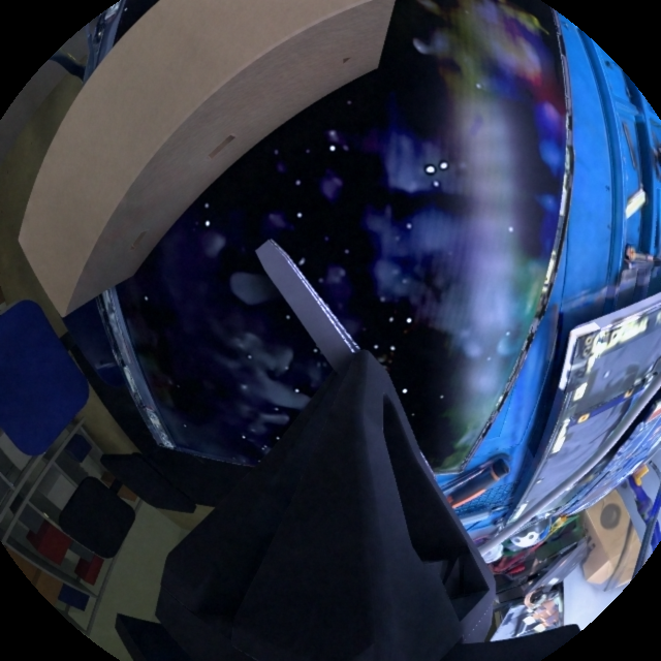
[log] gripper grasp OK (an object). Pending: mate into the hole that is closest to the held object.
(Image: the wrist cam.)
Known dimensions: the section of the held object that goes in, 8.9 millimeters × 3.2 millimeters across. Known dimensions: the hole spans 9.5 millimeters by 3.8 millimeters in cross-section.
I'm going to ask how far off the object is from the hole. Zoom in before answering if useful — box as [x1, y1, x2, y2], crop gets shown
[120, 80, 370, 330]
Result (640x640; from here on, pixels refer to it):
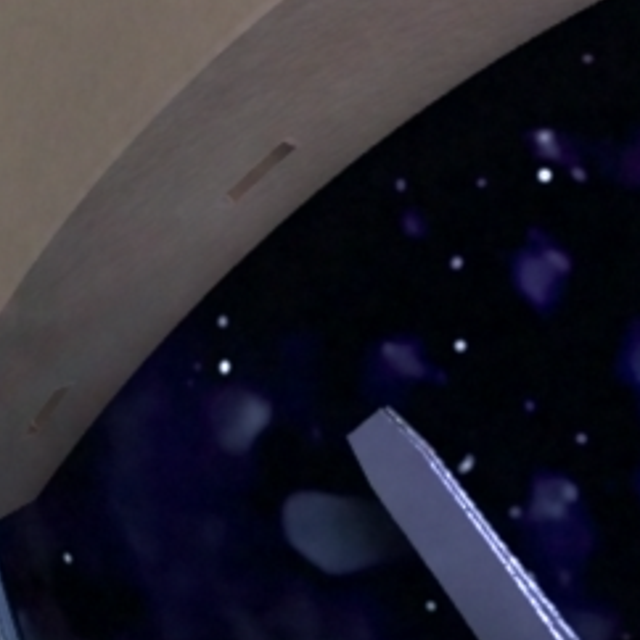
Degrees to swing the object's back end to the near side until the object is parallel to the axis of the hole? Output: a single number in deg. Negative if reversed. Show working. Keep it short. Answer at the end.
If it were straight, the object would be seen about 88° from end-on
It's seen about 84° from end-on
Its back end leans 88 - 84 = 4° to the near side, so its leading end points to the far side
Final answer: -4
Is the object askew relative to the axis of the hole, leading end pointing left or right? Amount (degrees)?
1° right
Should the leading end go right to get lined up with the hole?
yes
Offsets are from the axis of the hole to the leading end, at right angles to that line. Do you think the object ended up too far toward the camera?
No
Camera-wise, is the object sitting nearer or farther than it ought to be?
farther
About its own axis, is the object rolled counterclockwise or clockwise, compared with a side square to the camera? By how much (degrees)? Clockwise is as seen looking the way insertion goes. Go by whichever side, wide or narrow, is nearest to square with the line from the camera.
30° counterclockwise
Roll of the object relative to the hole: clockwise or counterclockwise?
counterclockwise
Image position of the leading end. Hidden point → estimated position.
[367, 421]
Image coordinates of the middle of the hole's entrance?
[257, 173]
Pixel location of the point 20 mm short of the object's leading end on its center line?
[472, 564]
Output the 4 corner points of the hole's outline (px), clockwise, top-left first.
[217, 201], [283, 141], [297, 147], [233, 204]
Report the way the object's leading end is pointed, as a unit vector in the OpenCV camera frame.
[-0.56, -0.77, -0.29]
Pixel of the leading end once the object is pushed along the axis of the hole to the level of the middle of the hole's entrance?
[213, 224]
